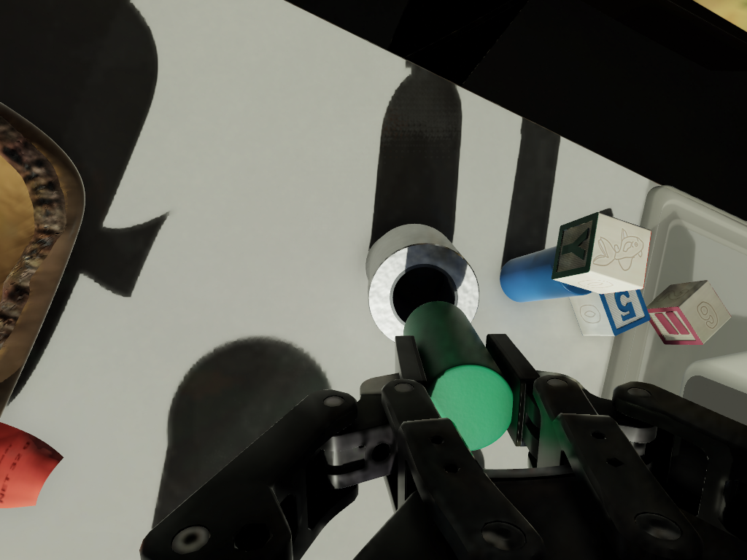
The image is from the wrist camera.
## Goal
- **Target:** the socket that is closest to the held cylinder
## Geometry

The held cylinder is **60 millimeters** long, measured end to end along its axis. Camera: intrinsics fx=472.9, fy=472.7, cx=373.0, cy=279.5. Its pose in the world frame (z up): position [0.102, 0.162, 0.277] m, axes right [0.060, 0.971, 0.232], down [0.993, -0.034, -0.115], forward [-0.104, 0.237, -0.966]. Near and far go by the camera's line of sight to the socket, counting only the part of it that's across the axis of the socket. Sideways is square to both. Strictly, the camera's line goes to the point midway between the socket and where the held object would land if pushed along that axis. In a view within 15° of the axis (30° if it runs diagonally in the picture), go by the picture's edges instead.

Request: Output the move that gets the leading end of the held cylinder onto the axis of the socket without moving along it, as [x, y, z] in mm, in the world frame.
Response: [-6.5, -2.8, 1.9]
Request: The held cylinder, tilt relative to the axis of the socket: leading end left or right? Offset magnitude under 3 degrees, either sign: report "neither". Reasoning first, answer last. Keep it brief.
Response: Leading end at x=436, y=333
50 mm back along its center line: x=460, y=389
If it were straight, that would be at x=457, y=392
The difference has a component of 2.9 px right
At about 3.15 px/mm, that's 2.9 / 3.15 = 0.9 mm
Its back end leans asin(0.9 / 50) = 1° that way, so its leading end points left
Final answer: neither
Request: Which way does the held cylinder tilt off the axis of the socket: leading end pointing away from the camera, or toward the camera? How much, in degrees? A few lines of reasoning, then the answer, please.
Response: If it were straight, the held cylinder would be seen about 23° from end-on
It's seen about 22° from end-on
Its back end leans 23 - 22 = 1° toward the camera, so its leading end points away from the camera
Final answer: Away, 1 degree
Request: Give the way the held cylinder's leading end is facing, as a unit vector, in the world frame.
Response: [-0.35, 0.22, -0.91]
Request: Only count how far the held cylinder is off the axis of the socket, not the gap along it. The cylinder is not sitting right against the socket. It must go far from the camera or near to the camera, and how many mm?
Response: Near to the camera, by 7.4 mm.
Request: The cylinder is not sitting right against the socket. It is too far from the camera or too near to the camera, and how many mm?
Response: Too far from the camera, by 7.4 mm.
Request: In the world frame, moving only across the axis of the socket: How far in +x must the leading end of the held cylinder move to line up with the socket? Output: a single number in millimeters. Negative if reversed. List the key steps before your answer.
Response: Move right ≈ -0.2 mm, along [-0.27, 0.90, 0.34]
Move away from the camera ≈ -7.4 mm, along [0.89, 0.37, -0.27]
x: -0.2 × -0.27 + -7.4 × 0.89 = -6.5 mm
Final answer: -6.5
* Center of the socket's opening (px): x=423, y=298
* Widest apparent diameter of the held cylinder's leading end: 68 px
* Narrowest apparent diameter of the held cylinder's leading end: 64 px
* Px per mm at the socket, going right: 2.1
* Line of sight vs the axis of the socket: 19 degrees
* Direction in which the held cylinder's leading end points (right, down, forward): [-0.02, -0.25, 0.97]
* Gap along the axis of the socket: 27.4 mm
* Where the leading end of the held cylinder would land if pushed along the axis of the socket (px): x=429, y=312
